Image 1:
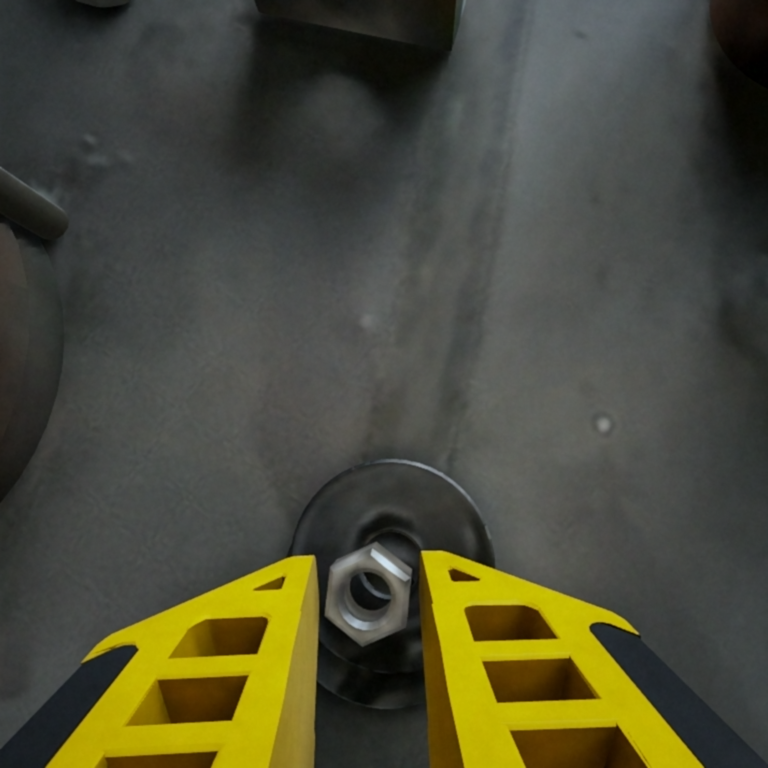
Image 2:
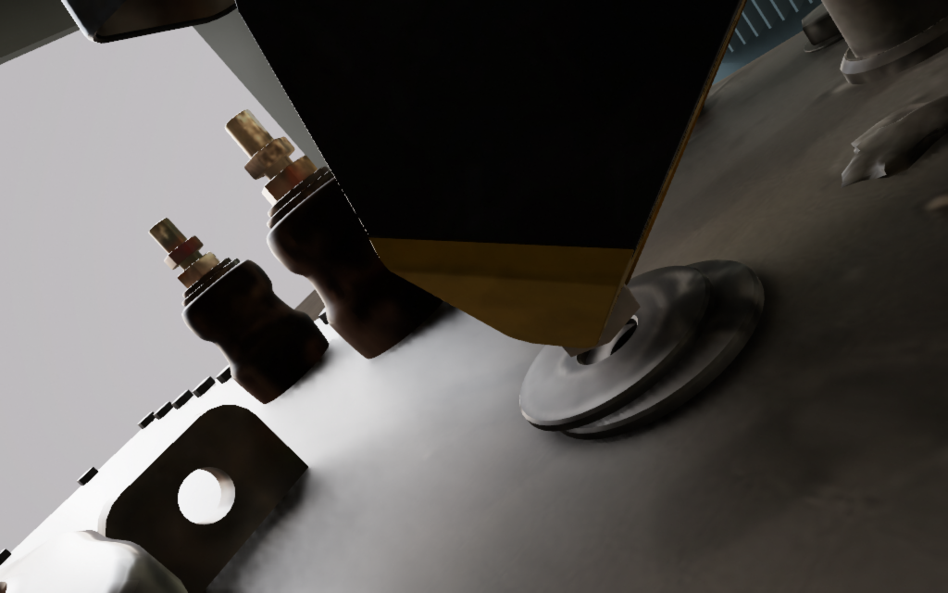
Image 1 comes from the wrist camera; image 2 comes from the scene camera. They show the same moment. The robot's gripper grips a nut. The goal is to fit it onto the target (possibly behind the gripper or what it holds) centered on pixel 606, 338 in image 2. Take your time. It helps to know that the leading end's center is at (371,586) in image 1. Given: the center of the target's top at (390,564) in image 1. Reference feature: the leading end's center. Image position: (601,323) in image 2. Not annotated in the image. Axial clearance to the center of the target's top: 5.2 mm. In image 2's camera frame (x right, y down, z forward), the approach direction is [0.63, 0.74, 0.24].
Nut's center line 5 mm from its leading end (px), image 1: (368,594)
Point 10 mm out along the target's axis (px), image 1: (387,576)
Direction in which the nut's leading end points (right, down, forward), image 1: [0.10, 0.13, 0.99]
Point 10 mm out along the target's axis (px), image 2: (575,300)
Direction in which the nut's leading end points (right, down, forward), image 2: [0.64, 0.72, 0.26]
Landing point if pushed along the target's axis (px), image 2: (617,343)
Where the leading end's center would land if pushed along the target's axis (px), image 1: (374,580)
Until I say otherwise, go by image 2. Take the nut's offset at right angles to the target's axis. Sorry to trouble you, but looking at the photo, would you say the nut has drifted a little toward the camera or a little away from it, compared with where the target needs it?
toward
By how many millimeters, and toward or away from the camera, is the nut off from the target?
4.7 mm toward the camera.
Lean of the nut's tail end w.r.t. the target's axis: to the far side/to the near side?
Near side
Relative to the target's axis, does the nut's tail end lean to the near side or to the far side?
Near side
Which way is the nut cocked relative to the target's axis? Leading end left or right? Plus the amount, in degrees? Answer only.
Right, 0.8 deg
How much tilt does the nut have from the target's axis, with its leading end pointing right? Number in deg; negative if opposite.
+0.8
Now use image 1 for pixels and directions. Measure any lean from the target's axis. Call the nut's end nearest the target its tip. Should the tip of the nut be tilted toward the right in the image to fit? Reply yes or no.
no
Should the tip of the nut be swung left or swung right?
It should be swung left.
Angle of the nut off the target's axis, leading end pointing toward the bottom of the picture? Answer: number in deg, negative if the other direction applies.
-0.1
